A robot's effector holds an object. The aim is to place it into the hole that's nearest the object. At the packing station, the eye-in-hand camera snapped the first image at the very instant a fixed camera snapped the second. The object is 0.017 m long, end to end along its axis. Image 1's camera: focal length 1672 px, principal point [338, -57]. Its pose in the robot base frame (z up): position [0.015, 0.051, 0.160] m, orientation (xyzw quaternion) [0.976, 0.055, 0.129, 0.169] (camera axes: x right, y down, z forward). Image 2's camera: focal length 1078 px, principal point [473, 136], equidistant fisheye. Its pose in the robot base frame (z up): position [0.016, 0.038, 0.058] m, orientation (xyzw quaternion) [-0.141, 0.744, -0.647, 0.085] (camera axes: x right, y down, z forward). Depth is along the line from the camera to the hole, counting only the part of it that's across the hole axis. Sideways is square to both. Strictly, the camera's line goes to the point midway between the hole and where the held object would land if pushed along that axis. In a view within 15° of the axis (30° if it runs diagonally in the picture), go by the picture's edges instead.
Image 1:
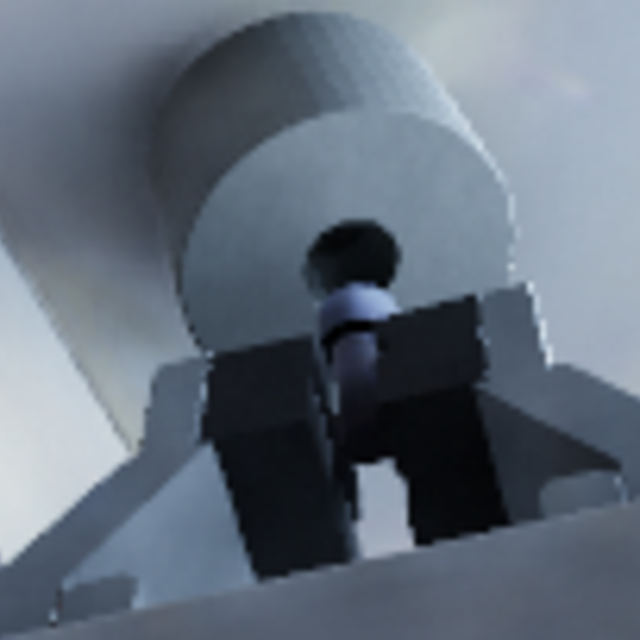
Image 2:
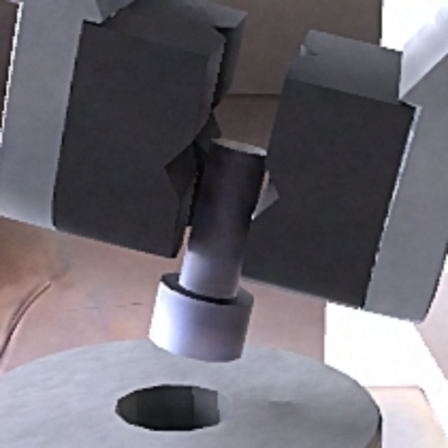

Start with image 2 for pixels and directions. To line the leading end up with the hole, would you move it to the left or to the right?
left

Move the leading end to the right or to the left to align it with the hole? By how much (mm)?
2 mm left

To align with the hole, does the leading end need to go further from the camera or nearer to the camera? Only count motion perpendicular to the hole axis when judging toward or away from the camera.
nearer

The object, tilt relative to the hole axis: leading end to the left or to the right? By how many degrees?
12.5° left

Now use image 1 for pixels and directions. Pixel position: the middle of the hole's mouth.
[351, 264]

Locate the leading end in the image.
[357, 318]

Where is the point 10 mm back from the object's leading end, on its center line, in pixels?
[363, 390]

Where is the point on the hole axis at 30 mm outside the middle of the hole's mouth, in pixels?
[440, 455]

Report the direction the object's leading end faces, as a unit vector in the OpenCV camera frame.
[-0.04, -0.45, 0.89]

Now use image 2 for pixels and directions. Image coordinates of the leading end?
[195, 343]

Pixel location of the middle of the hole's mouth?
[174, 407]

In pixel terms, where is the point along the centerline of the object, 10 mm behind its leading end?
[221, 228]

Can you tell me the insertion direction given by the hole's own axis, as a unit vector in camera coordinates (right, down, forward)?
[-0.06, 0.99, 0.15]

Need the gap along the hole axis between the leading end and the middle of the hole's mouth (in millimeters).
5

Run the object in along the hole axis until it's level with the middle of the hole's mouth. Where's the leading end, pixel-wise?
[196, 394]

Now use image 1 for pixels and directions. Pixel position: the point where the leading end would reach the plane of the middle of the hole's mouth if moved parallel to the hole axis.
[345, 292]
